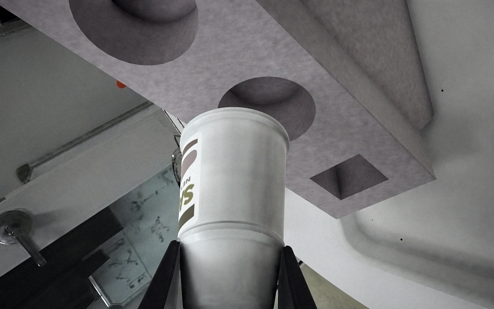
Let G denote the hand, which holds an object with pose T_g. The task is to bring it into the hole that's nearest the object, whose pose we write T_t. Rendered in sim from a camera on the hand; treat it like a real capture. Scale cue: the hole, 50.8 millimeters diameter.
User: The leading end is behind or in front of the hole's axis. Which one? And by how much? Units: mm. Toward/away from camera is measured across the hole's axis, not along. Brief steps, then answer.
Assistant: Leading end at [235, 144], hole at [266, 115]
Gap along the axis ≈ 35.4 mm
Pushed straight in, it lands at [236, 88]
Its miss has a component of 27.0 px toward the viewer
Scale that way ≈ 1.47 px/mm
Offset = 27.0 / 1.47 = 18.4 mm
=> 18.4 mm in front
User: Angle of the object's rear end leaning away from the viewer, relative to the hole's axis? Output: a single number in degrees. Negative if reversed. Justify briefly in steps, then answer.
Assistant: Leading end at [235, 144]
50 mm back along its center line: [231, 258]
If it were straight, that would be at [231, 257]
The difference has a component of 1.2 px away from the viewer
At about 1.23 px/mm, that's 1.2 / 1.23 = 1.0 mm
Its rear end leans asin(1.0 / 50) = 1° that way, so its leading end points toward the viewer
=> 1
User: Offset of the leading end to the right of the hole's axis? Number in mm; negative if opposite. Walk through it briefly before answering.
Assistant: Leading end at [235, 144], hole at [266, 115]
Gap along the axis ≈ 35.4 mm
Pushed straight in, it lands at [236, 88]
Its miss has a component of 29.3 px to the left
Scale that way ≈ 2.01 px/mm
Offset = 29.3 / 2.01 = 14.6 mm
=> -14.6
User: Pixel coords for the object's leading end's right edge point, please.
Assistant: [289, 144]
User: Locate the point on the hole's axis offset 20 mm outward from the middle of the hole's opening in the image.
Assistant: [267, 144]
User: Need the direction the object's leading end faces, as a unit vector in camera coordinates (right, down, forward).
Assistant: [0.00, -0.79, 0.61]
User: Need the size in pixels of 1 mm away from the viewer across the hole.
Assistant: 1.4
